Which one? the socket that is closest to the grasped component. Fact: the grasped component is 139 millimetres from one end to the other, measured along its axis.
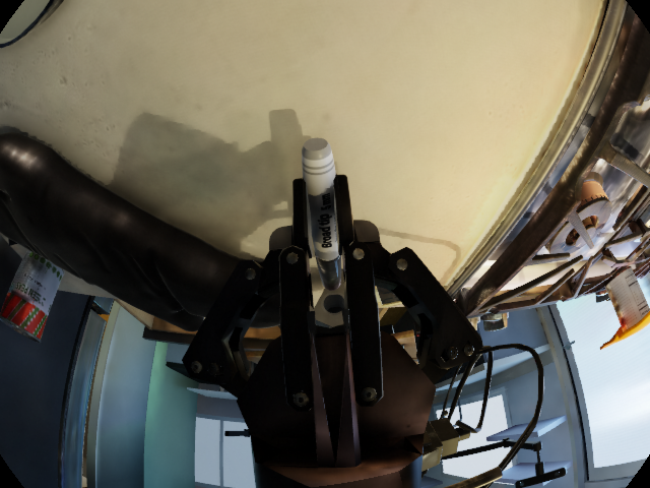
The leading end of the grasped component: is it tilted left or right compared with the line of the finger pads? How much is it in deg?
Right, 1.4°
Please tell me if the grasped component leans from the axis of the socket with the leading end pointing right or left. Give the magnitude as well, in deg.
Left, 0.4°
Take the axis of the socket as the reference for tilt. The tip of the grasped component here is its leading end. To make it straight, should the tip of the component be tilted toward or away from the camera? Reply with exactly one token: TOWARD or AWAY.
TOWARD
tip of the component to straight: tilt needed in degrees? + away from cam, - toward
-3.0°
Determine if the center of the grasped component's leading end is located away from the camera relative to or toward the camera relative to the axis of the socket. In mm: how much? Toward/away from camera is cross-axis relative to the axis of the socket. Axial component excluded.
Away, 7.8 mm
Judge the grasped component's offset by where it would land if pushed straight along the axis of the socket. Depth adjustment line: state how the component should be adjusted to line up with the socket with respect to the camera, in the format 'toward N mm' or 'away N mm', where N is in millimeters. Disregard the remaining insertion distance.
toward 7.8 mm
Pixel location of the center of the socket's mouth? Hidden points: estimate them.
[334, 303]
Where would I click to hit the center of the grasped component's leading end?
[331, 282]
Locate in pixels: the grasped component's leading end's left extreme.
[322, 283]
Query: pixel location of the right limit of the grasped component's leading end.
[340, 281]
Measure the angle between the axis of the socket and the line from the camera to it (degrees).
25.1°
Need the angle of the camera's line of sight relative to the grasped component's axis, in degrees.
26.5°
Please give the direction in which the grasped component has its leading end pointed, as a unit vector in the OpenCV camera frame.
[0.07, 0.57, 0.82]
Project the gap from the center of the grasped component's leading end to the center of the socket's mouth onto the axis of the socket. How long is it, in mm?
25.6 mm
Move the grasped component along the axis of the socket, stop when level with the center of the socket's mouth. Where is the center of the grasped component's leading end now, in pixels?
[333, 295]
